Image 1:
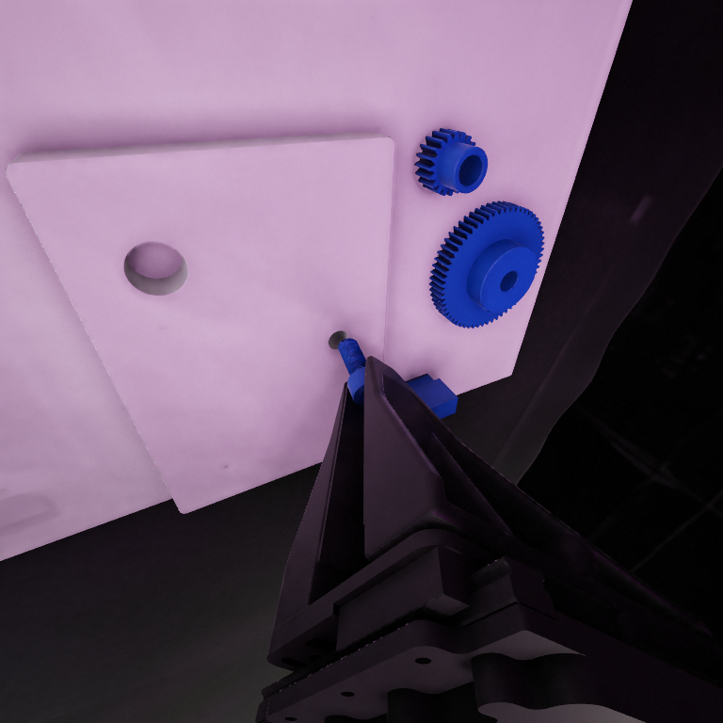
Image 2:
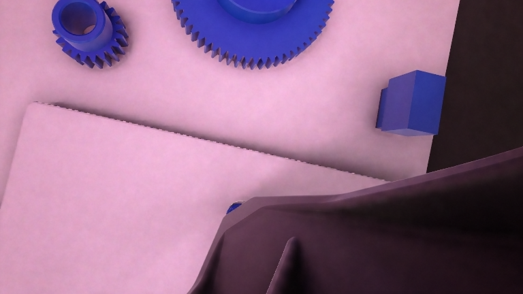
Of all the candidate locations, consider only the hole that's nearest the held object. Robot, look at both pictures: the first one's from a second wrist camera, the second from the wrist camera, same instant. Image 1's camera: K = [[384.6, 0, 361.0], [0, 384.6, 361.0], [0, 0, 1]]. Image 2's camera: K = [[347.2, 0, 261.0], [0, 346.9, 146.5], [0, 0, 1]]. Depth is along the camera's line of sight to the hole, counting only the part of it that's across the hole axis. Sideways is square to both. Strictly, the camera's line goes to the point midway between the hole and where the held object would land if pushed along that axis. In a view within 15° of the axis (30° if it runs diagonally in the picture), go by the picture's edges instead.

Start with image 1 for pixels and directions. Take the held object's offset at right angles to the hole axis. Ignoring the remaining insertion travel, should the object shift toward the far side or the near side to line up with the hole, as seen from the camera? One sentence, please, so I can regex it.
It should shift toward the far side.
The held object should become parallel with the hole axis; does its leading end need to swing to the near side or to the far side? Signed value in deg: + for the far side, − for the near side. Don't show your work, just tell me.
1
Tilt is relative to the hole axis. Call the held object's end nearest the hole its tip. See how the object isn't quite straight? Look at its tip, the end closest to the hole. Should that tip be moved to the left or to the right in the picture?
Left
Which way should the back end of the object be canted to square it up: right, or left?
It should be canted right.
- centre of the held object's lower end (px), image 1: (347,345)
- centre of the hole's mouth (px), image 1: (338,340)
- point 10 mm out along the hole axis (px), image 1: (348,353)
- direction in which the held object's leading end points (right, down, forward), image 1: [-0.32, -0.65, 0.69]
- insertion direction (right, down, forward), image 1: [-0.44, -0.56, 0.71]
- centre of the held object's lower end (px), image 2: (237,214)
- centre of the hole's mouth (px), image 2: (240,214)
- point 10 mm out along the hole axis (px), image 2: (244,219)
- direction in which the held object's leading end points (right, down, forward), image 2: [-0.24, -0.14, 0.96]
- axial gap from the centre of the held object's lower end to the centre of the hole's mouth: 7.3 mm
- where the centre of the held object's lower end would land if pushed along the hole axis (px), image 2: (235,210)
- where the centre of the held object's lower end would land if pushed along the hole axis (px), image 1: (340,336)
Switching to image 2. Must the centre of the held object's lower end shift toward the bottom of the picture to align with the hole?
yes
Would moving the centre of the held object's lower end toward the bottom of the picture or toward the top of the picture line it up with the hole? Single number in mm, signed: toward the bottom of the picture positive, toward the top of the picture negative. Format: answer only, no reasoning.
1.2
